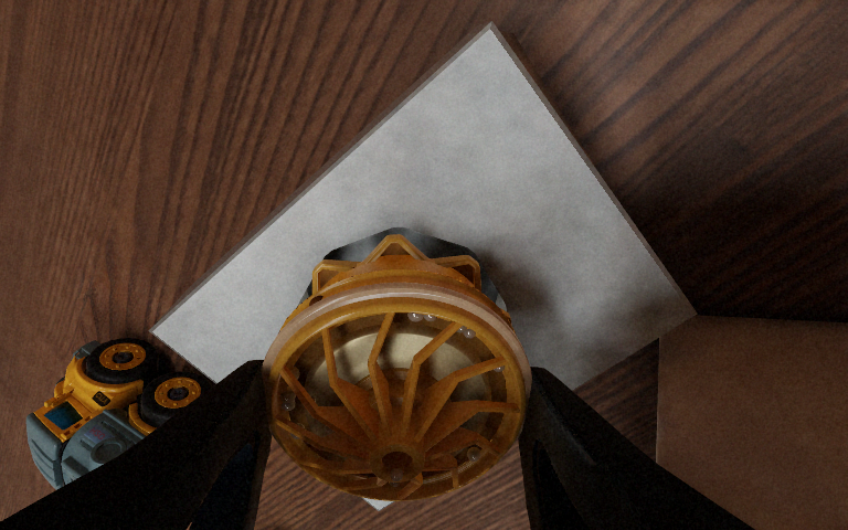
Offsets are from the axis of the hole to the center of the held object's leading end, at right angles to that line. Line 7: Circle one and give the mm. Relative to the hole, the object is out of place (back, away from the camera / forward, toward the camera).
Forward, toward the camera, 2.3 mm

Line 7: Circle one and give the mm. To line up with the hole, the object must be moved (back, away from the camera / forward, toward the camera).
Back, away from the camera, 2.3 mm

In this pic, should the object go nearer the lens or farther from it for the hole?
Farther

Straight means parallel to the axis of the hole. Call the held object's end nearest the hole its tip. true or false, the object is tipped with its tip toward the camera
true
